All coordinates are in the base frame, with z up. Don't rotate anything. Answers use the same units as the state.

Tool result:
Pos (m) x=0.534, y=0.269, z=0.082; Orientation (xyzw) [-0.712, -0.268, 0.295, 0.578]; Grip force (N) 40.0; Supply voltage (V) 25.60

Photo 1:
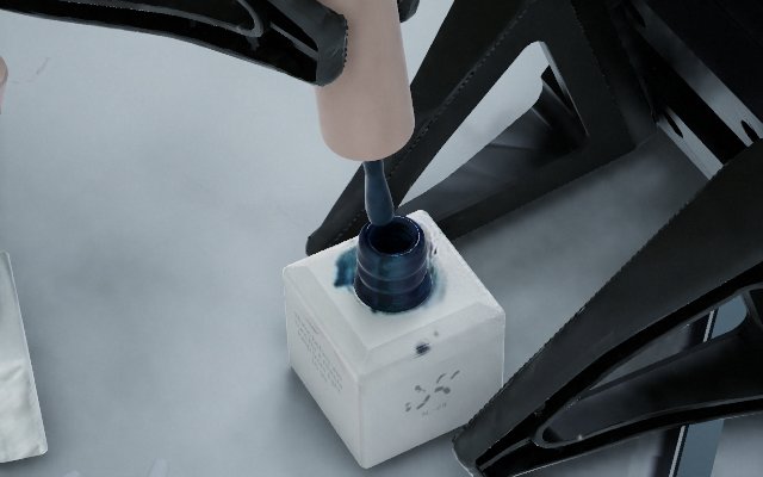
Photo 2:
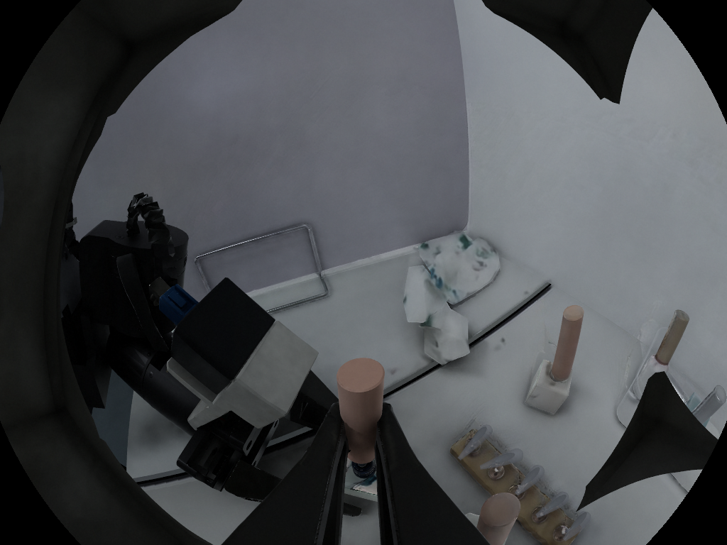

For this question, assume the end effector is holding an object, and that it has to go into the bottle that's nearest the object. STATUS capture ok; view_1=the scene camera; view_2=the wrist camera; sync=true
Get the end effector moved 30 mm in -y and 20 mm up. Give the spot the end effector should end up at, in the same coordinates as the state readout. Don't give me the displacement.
x=0.534, y=0.239, z=0.102
